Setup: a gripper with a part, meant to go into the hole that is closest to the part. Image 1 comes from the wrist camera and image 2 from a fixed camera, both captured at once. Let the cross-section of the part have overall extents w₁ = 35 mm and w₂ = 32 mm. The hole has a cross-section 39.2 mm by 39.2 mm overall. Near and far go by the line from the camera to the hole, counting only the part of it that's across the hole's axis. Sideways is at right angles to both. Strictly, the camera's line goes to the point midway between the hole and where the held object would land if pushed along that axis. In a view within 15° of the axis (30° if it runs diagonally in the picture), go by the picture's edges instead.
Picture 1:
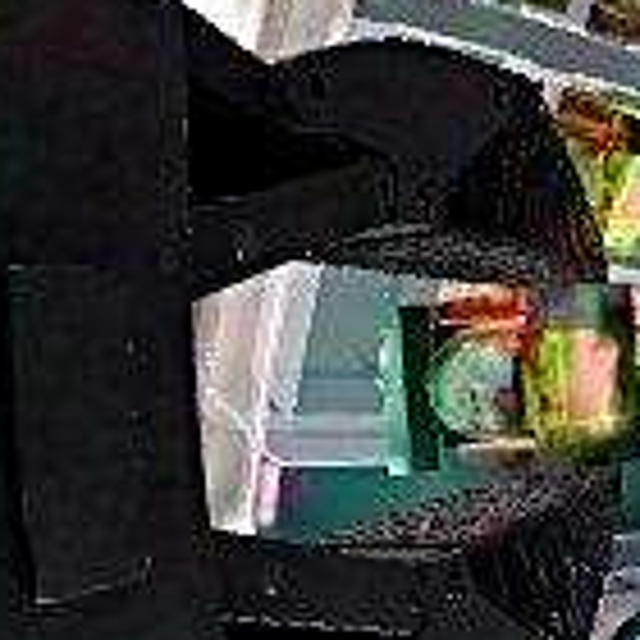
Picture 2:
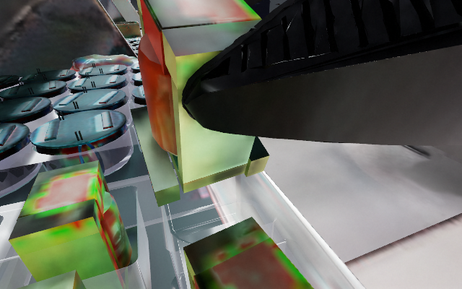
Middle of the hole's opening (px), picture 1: [385, 351]
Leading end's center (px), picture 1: [443, 385]
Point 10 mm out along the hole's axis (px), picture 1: [405, 367]
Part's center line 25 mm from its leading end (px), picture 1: [509, 380]
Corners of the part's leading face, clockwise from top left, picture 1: [375, 326], [498, 319], [508, 439], [386, 456]
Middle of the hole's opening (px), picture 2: [211, 197]
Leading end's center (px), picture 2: [197, 157]
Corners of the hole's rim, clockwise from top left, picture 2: [156, 180], [240, 161], [280, 219], [166, 253]
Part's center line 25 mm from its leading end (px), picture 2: [198, 106]
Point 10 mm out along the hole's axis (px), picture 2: [209, 177]
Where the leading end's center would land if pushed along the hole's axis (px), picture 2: [202, 200]
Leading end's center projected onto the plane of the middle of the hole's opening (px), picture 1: [400, 350]
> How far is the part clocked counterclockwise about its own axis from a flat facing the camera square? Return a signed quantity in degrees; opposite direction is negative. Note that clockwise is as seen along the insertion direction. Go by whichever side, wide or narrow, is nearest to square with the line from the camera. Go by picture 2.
21
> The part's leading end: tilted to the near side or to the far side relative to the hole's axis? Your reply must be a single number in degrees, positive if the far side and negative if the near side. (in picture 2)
23
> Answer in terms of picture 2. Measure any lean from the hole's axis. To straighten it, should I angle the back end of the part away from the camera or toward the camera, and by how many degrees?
Away from the camera, 23 degrees
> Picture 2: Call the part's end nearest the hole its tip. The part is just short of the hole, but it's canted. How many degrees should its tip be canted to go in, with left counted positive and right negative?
-5°
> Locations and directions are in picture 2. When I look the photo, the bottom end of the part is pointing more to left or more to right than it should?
left
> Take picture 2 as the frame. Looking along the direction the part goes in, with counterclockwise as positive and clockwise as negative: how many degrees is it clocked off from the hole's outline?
6°
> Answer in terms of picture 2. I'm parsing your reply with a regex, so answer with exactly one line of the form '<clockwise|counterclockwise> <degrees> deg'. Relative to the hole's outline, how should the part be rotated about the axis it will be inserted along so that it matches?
clockwise 6 deg
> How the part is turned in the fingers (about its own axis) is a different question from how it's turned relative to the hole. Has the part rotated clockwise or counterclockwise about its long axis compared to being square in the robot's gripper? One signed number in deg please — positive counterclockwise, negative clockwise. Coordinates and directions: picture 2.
0
